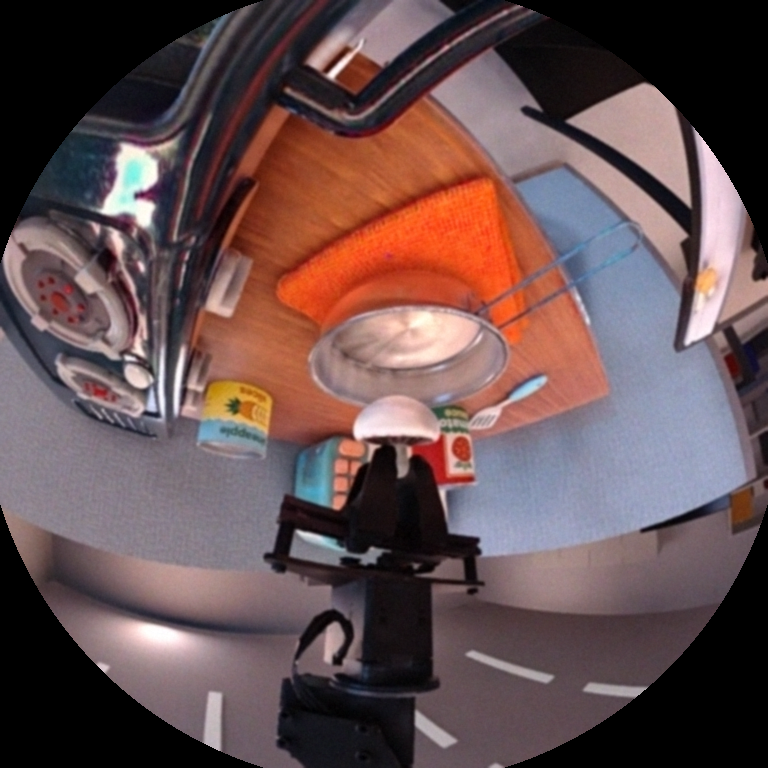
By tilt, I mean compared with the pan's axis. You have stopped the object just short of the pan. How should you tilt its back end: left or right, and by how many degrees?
Right, 3°
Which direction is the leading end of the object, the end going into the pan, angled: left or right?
right
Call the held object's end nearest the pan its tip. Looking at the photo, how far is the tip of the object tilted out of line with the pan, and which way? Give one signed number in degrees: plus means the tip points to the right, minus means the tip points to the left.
3°
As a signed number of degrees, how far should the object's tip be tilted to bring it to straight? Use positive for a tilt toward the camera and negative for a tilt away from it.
-7°
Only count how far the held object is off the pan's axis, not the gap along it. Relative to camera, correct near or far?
Near
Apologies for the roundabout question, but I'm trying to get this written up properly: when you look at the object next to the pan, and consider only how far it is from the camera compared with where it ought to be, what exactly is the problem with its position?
It's too far from the camera
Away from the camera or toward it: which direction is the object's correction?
Toward the camera.
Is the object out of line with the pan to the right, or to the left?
left
